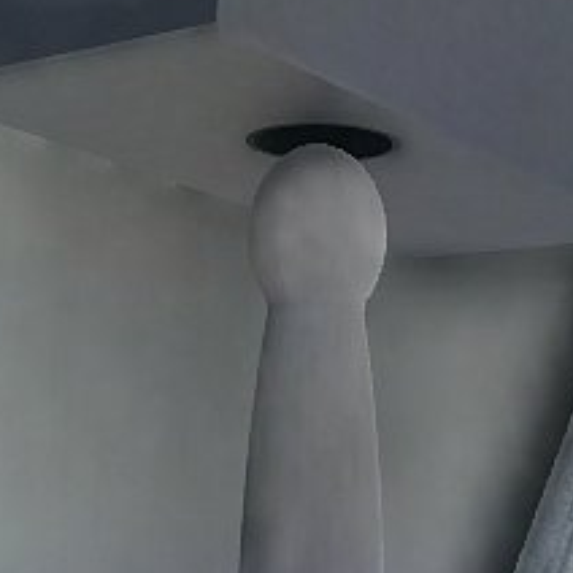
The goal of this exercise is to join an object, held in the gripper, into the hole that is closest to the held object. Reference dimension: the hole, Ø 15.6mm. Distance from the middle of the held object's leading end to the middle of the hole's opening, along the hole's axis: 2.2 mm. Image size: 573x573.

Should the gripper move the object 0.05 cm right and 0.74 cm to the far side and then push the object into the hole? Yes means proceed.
Yes. It's already straight, so go ahead.
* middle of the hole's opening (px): (323, 143)
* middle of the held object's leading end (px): (318, 145)
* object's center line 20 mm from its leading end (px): (315, 332)
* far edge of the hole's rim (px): (322, 160)
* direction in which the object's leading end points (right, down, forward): [0.02, -0.96, 0.27]
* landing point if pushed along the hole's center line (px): (318, 125)
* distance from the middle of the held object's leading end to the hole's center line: 0.74 cm
